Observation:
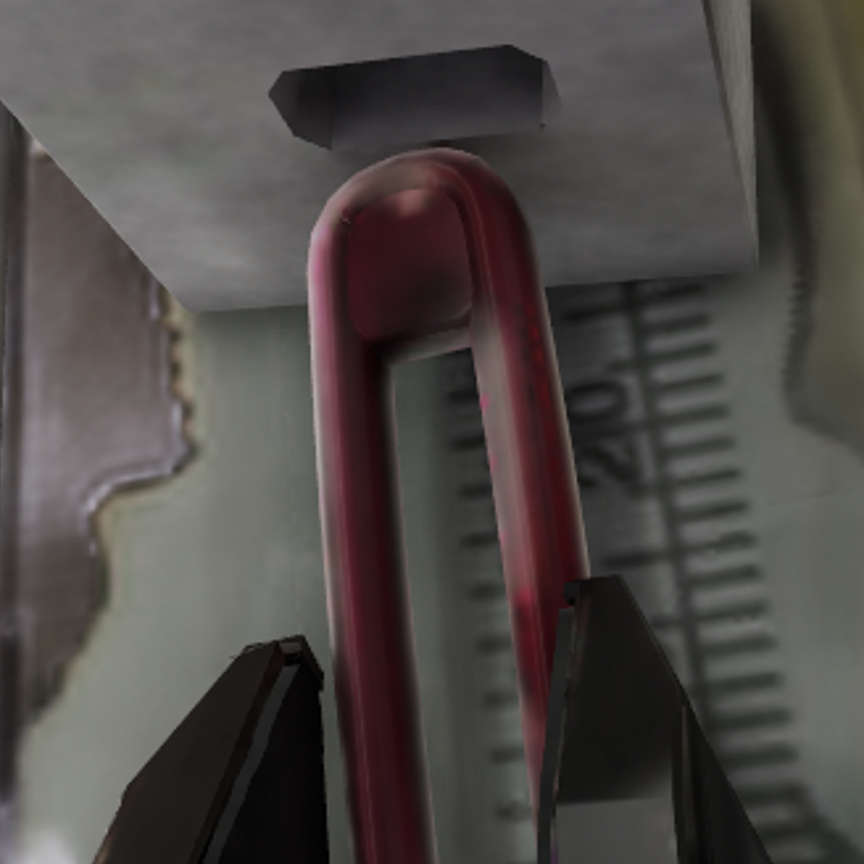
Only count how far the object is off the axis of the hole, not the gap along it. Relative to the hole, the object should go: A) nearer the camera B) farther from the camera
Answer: A
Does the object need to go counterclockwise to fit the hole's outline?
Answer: No
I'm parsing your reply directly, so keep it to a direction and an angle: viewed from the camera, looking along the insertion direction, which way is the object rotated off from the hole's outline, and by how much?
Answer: counterclockwise 6.6°
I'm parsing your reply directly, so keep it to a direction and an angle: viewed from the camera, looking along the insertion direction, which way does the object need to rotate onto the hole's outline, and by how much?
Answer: clockwise 6.6°
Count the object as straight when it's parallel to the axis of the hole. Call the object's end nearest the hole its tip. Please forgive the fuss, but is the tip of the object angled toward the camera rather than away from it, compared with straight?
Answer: Yes
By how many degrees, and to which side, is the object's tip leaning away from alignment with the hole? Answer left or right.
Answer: 8.5 degrees, left
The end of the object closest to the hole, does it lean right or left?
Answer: It leans left.
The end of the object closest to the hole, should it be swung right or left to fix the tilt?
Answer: It should be swung right.
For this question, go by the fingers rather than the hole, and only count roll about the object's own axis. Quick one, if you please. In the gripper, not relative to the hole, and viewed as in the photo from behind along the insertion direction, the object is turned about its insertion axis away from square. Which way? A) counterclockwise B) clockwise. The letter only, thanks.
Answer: A
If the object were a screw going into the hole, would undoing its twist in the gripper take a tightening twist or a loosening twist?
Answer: It would take a tightening twist of 5.7 degrees.
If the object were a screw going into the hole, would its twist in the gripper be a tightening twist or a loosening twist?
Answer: It would be a loosening twist of 5.7 degrees.
